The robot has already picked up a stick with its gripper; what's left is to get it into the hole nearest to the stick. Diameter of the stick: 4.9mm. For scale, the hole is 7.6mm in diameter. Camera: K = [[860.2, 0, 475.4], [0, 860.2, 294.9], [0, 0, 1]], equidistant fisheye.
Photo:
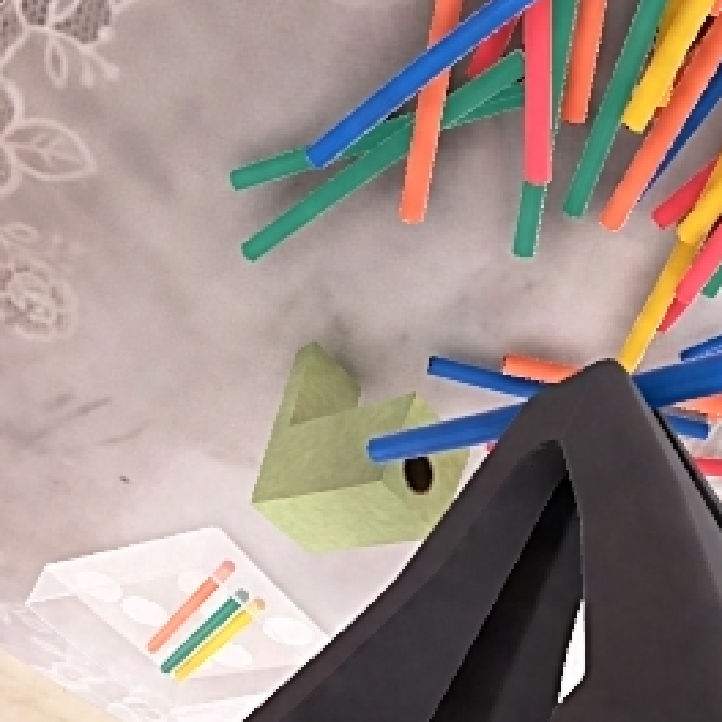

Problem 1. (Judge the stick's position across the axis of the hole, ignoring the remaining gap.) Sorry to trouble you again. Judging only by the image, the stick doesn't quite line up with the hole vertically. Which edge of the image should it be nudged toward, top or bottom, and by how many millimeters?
Bottom, 5.3 mm
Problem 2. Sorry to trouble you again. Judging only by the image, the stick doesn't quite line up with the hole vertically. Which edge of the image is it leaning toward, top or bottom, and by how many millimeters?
Top, 5.3 mm
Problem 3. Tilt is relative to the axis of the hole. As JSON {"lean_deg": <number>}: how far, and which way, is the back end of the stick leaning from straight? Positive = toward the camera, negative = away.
{"lean_deg": 12}
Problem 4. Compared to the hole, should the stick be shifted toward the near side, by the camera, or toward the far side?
Toward the far side, 10.0 mm.
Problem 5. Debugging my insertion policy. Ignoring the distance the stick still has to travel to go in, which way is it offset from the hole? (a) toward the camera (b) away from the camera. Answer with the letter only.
a
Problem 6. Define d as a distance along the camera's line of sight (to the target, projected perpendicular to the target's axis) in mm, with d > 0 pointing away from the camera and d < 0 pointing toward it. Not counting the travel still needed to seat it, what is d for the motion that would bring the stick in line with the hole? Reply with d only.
10.0
